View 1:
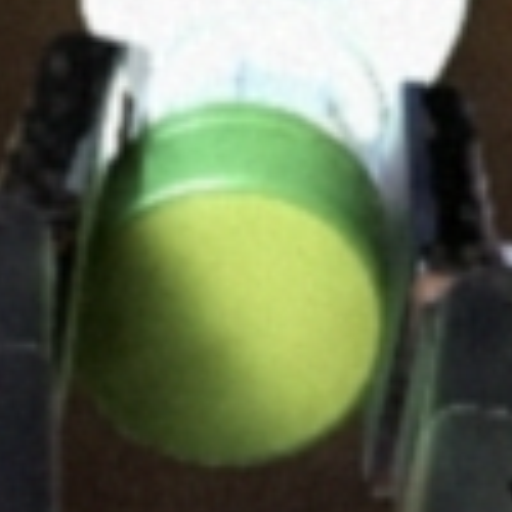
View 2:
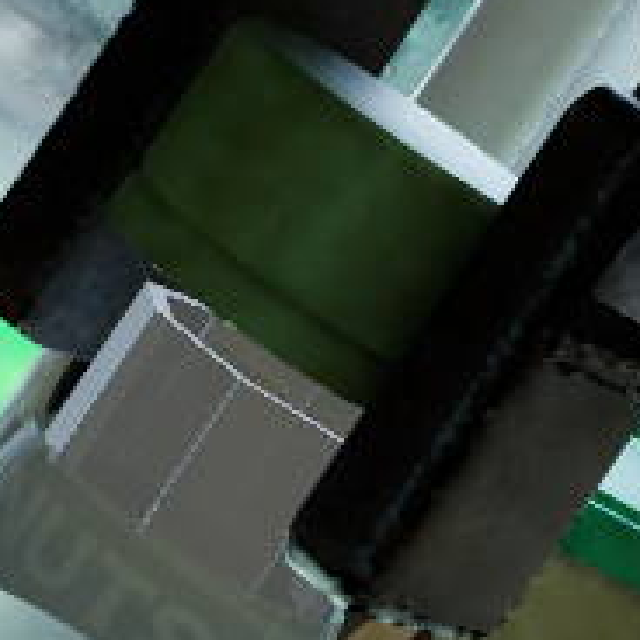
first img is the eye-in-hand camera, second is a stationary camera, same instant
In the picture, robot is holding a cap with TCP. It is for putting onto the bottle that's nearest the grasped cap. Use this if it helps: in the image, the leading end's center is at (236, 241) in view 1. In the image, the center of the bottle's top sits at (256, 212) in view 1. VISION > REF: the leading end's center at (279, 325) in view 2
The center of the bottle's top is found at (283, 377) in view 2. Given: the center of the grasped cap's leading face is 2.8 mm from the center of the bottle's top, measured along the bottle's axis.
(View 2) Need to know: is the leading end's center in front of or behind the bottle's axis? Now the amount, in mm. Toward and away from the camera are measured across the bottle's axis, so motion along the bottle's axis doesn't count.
in front, 0.8 mm

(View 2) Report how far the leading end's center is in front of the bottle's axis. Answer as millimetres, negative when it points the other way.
0.8

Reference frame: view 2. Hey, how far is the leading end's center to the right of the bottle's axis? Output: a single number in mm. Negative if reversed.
-2.1

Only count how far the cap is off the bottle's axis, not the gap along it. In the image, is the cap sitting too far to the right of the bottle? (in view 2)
No

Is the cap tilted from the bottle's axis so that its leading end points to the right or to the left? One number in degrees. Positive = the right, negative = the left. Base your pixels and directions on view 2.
-0.5

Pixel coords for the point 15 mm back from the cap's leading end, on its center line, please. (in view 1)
(229, 323)

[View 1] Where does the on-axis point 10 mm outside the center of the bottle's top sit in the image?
(252, 263)

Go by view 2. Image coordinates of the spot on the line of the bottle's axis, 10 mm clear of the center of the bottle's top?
(367, 253)

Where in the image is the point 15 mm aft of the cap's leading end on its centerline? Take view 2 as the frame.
(407, 139)

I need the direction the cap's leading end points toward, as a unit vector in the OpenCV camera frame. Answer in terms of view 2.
[-0.57, 0.82, 0.07]

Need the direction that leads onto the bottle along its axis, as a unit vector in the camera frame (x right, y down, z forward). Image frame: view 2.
[-0.56, 0.82, 0.08]

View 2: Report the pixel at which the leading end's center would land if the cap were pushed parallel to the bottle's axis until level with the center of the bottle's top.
(255, 361)

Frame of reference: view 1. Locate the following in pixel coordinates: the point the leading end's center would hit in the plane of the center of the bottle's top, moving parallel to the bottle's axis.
(237, 227)
